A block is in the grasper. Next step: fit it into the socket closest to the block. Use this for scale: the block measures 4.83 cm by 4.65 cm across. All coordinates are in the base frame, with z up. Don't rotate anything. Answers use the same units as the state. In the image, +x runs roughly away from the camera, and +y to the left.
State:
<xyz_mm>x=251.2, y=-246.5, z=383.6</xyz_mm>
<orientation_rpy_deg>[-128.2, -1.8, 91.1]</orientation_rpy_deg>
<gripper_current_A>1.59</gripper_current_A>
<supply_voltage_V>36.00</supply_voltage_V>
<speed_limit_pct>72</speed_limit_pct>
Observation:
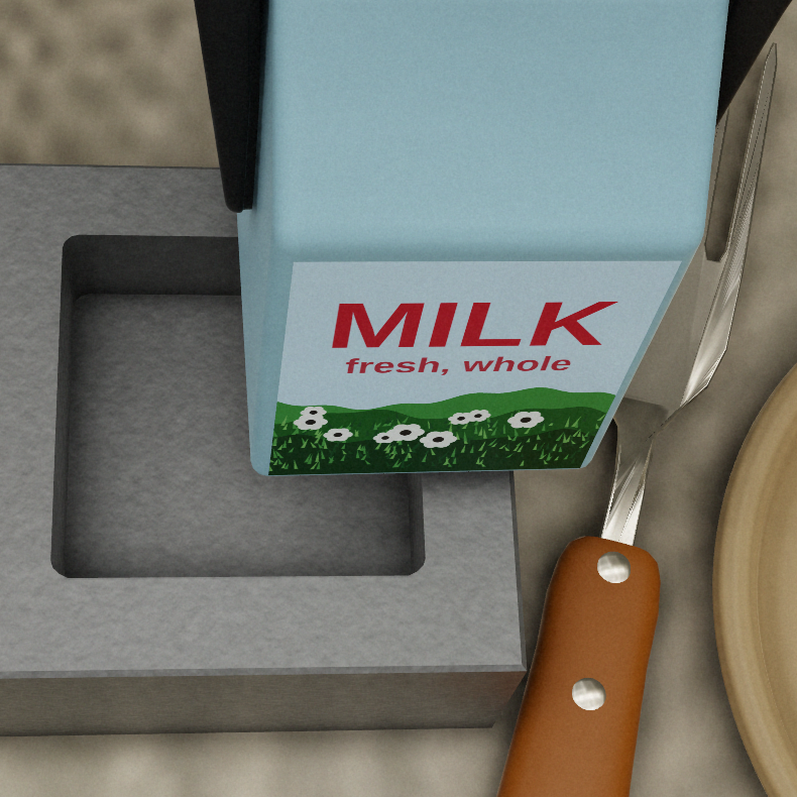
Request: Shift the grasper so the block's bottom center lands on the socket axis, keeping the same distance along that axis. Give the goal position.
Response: x=239.9, y=-223.3, z=383.6
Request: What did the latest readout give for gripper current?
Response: 1.59 A
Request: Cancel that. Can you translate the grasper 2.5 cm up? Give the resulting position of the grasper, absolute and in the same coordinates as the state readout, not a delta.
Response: x=251.2, y=-246.5, z=408.6
